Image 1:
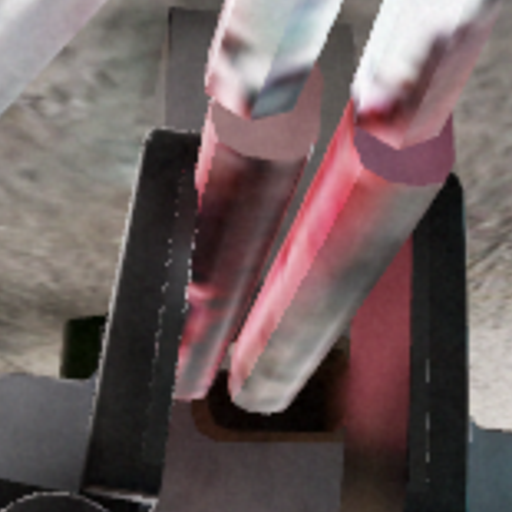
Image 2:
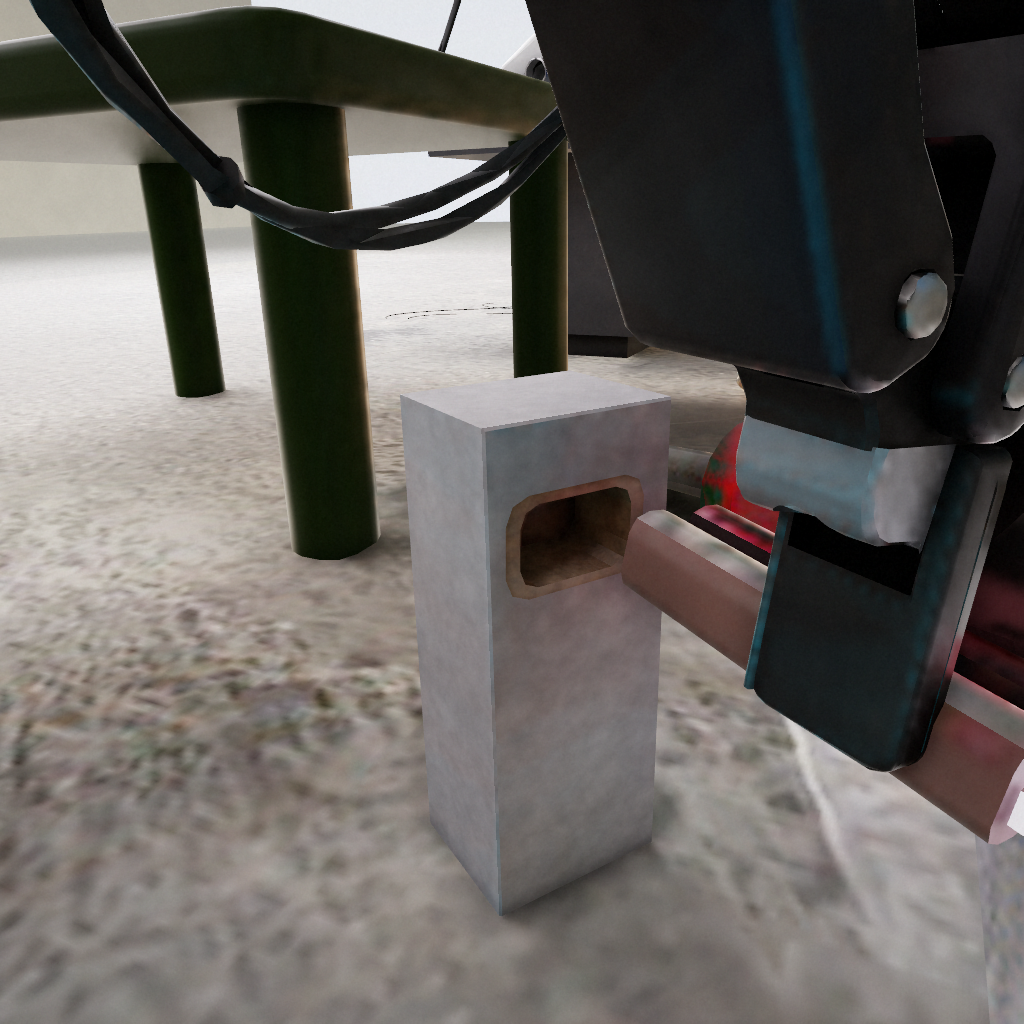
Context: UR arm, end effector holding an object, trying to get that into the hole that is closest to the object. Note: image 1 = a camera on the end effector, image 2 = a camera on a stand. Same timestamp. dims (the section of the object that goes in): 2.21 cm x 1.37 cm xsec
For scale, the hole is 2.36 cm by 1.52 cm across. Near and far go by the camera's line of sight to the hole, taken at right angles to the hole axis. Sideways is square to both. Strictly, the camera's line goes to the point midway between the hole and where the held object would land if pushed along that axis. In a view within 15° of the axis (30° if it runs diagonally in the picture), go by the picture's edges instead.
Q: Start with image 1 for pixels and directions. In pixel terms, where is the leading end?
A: (223, 364)
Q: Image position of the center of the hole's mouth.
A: (281, 387)
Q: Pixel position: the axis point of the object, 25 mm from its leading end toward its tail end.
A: (257, 293)
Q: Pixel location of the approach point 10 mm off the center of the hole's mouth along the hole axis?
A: (295, 370)
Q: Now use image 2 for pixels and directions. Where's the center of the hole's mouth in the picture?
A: (577, 536)
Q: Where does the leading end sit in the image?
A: (674, 544)
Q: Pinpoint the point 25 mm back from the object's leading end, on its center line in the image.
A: (788, 613)
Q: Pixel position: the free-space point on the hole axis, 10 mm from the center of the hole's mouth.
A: (612, 555)
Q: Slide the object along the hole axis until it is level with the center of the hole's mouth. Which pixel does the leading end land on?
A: (628, 523)
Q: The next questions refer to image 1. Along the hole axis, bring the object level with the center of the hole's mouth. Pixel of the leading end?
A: (211, 385)
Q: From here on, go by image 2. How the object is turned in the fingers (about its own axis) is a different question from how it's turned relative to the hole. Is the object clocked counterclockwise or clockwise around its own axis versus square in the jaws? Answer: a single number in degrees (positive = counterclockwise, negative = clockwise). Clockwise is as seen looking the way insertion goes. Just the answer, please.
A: -0.3
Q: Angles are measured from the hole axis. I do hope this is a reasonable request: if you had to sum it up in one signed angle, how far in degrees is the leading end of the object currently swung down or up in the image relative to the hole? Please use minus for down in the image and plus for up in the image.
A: +4.5°
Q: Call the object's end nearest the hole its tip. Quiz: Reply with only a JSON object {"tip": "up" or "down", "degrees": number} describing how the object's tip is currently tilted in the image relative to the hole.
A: {"tip": "up", "degrees": 4.5}
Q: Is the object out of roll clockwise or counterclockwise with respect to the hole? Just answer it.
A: Clockwise
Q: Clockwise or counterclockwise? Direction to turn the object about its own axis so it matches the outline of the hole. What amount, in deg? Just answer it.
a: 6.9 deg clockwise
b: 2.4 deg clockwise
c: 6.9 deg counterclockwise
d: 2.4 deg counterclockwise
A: c
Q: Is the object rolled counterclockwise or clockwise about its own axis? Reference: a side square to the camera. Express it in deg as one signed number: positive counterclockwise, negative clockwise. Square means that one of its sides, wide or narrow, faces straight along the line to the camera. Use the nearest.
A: 28.4
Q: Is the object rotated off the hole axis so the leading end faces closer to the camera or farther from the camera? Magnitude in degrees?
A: 2.2 deg closer
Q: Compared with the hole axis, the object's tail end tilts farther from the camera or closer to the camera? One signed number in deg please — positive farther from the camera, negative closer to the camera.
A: 2.2
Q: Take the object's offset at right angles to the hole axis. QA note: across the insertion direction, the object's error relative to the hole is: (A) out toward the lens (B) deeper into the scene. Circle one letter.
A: B
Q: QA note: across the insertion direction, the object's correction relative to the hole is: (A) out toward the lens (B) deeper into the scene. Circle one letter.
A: A
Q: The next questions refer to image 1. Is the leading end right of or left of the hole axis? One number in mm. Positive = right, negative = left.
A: -9
